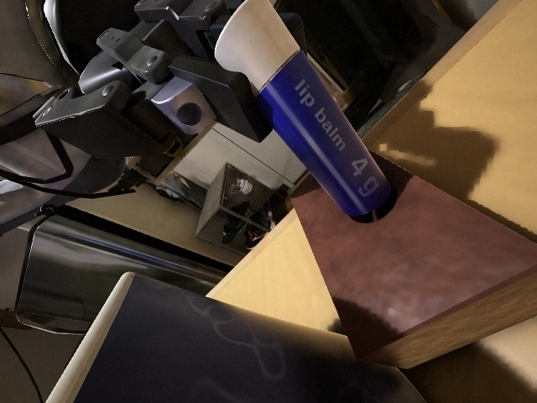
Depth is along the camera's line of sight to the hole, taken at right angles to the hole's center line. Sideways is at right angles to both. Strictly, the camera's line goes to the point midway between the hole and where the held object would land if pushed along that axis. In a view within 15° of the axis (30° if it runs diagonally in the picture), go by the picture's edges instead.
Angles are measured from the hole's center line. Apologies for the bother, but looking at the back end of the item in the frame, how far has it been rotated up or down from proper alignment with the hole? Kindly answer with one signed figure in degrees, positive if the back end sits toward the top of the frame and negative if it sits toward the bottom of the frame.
+10°
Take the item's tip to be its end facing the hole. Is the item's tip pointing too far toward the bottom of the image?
Yes
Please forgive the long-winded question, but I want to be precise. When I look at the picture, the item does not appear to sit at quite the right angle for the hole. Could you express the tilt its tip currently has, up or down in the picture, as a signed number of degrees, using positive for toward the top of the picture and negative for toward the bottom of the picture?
-10°
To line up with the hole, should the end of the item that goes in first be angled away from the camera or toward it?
away
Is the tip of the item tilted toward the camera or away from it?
toward
